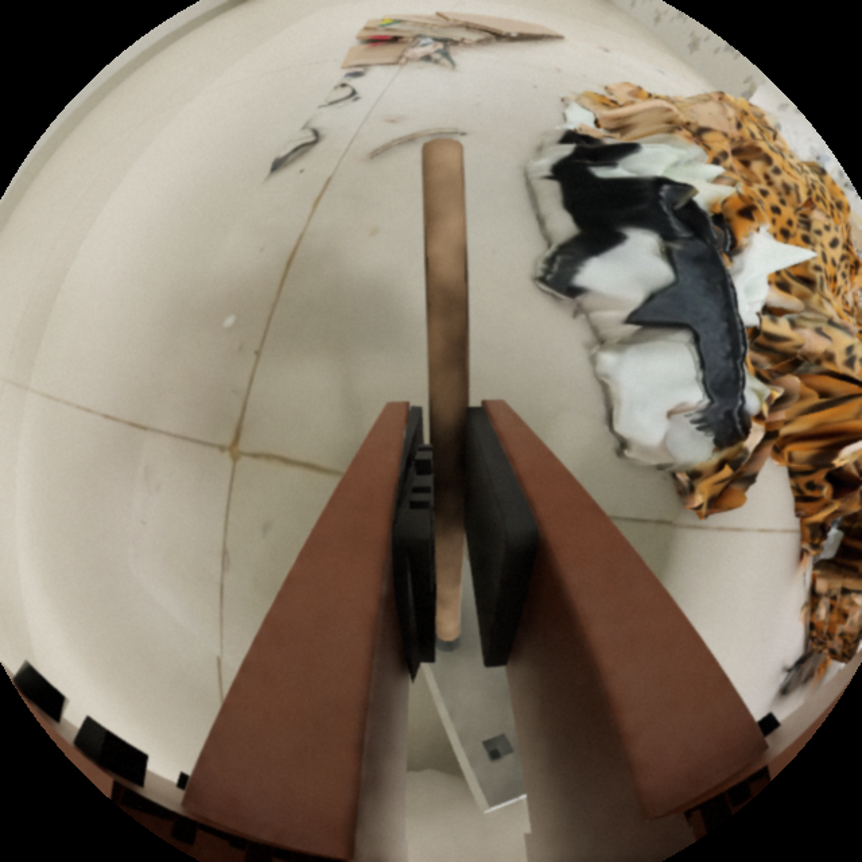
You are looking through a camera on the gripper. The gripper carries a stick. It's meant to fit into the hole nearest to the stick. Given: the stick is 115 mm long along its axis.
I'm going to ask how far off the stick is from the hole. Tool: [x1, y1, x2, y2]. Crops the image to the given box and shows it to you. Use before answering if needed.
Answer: [360, 530, 510, 680]
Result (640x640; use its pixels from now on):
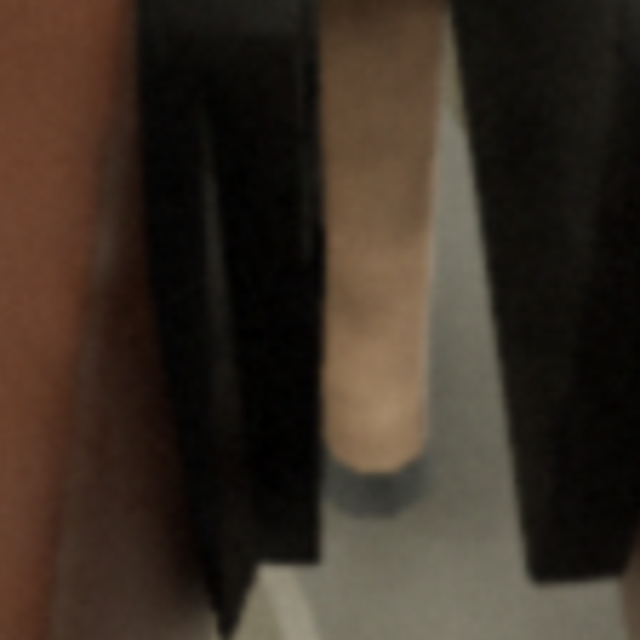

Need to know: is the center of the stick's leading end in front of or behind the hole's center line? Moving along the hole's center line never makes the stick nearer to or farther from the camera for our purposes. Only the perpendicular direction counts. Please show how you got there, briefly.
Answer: Leading end at [375, 430], hole at [375, 468]
Gap along the axis ≈ 9.1 mm
Pushed straight in, it lands at [376, 496]
Its miss has a component of 28.3 px toward the viewer
Scale that way ≈ 11.02 px/mm
Offset = 28.3 / 11.02 = 2.6 mm
Final answer: in front

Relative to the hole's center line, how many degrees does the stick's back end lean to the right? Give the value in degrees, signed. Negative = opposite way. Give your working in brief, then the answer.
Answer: Leading end at [375, 430]
30 mm back along its center line: [376, 118]
If it were straight, that would be at [368, 126]
The difference has a component of 8.4 px to the right
At about 18.28 px/mm, that's 8.4 / 18.28 = 0.5 mm
Its back end leans asin(0.5 / 30) = 1° that way, so its leading end points to the left
Final answer: +1

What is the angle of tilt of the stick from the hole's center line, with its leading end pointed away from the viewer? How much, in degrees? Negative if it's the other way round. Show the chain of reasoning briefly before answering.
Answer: Leading end at [375, 430]
30 mm back along its center line: [376, 118]
If it were straight, that would be at [368, 126]
The difference has a component of 8.5 px away from the viewer
At about 12.51 px/mm, that's 8.5 / 12.51 = 0.7 mm
Its back end leans asin(0.7 / 30) = 1° that way, so its leading end points toward the viewer
Final answer: -1
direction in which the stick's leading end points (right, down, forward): [0.03, 0.93, 0.36]
